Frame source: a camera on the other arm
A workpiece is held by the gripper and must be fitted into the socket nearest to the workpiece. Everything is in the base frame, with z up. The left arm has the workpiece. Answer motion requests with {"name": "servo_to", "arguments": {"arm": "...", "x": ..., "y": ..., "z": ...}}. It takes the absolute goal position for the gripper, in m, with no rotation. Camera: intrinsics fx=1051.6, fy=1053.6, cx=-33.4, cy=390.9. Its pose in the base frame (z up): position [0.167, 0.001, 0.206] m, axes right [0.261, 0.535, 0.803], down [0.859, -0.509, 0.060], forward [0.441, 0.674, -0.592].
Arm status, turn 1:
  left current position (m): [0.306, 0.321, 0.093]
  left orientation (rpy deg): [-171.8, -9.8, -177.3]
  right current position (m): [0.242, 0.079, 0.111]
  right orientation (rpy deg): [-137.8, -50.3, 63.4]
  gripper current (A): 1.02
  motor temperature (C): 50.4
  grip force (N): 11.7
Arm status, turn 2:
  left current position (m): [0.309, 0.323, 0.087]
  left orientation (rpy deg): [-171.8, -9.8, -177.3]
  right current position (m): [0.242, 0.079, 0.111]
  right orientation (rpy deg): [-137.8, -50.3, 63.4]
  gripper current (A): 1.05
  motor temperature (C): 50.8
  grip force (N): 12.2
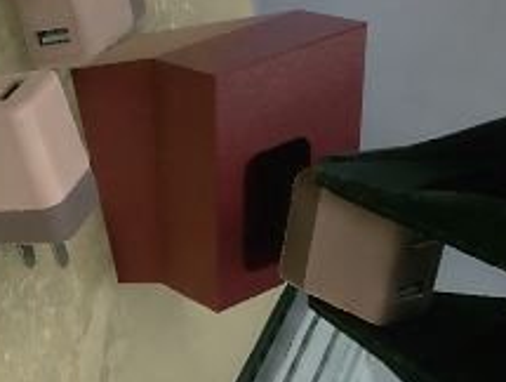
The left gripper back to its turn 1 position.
{"name": "servo_to", "arguments": {"arm": "left", "x": 0.306, "y": 0.321, "z": 0.093}}
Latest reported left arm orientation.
[-171.8, -9.8, -177.3]
